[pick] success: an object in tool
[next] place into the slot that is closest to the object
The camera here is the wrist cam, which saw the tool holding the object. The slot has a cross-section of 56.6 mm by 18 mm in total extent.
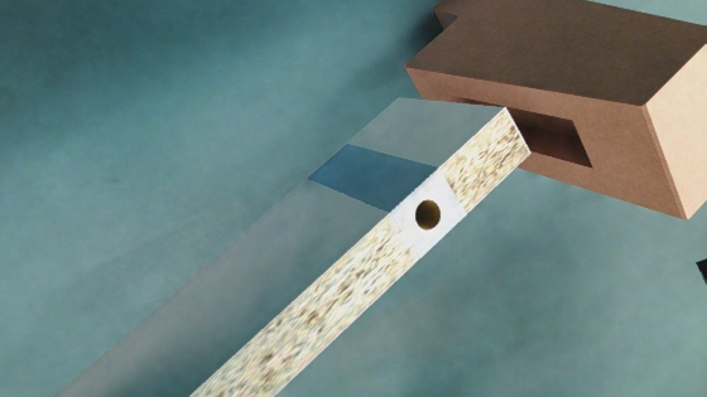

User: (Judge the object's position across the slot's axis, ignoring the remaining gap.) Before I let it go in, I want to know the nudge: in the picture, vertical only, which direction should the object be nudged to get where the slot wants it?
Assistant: Down

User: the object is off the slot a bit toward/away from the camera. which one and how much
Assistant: toward, 9 mm

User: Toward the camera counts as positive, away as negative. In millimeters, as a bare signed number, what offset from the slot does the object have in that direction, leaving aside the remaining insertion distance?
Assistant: 9

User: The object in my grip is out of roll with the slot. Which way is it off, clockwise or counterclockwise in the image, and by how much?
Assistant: Counterclockwise, by 7°.

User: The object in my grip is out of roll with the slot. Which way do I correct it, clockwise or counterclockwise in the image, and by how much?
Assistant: Clockwise, by 7°.

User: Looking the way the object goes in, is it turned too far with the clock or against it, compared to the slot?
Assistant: Against it
